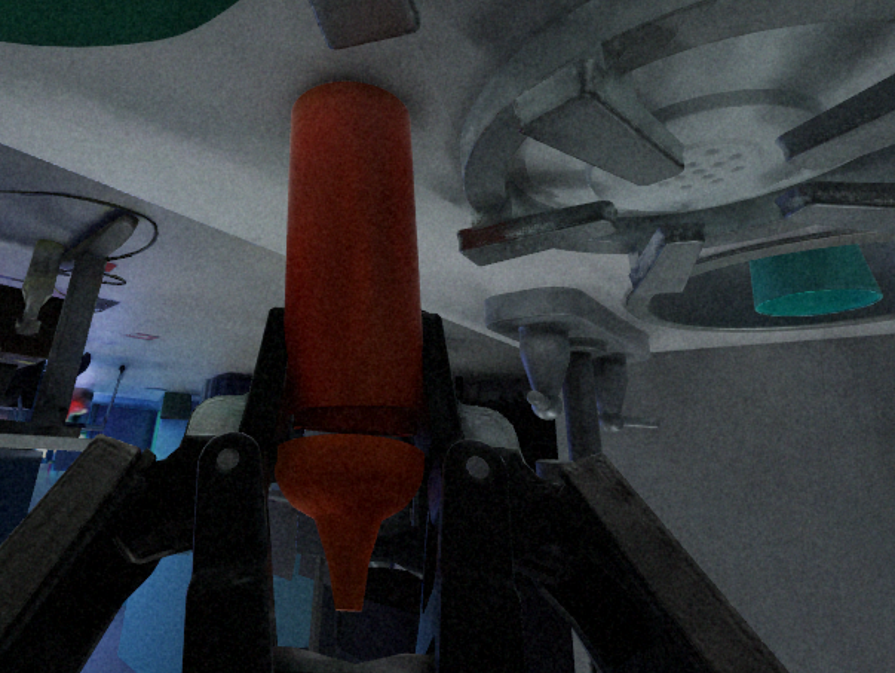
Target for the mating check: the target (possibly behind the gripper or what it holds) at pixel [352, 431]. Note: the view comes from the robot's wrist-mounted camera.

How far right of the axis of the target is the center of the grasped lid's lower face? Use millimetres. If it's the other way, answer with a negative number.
-0.6

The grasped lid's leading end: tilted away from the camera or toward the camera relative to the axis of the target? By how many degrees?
Away, 16 degrees

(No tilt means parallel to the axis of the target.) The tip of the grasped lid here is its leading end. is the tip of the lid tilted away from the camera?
yes

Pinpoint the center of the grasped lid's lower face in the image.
[349, 456]

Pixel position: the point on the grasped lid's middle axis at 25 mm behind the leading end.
[343, 585]

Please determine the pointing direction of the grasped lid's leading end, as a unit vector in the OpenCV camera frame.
[0.05, -0.80, 0.60]

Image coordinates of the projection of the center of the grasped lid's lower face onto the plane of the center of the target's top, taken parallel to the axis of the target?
[350, 431]

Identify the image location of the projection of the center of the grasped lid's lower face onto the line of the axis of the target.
[351, 456]

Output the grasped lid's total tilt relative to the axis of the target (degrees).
16 degrees
